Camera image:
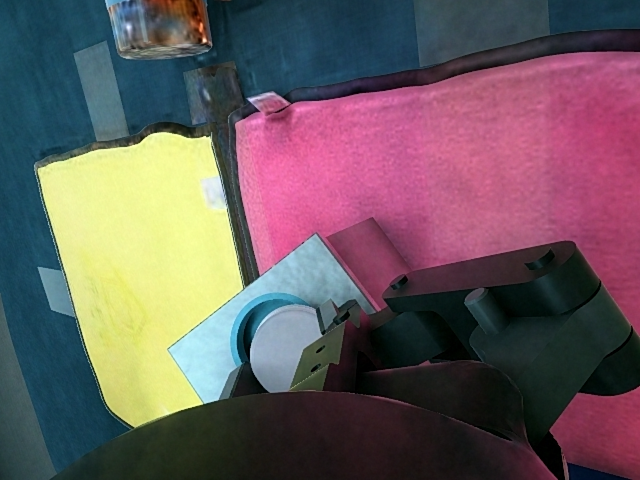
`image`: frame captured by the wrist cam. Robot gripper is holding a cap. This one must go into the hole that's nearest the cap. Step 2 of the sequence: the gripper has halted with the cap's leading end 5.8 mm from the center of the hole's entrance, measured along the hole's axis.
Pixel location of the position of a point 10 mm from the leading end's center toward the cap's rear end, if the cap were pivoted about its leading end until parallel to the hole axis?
[290, 350]
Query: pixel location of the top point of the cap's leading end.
[295, 304]
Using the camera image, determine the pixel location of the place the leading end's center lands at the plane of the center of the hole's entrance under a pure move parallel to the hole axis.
[298, 344]
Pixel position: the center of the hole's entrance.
[277, 341]
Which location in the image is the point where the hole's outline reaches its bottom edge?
[277, 385]
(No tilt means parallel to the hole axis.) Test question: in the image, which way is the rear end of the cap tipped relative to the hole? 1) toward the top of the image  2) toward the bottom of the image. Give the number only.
2
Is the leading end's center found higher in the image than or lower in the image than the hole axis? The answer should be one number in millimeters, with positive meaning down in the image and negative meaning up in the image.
0.9
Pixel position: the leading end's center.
[295, 346]
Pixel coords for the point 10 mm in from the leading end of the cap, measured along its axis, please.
[295, 352]
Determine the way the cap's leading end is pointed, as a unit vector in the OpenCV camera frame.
[-0.03, 0.00, 1.00]
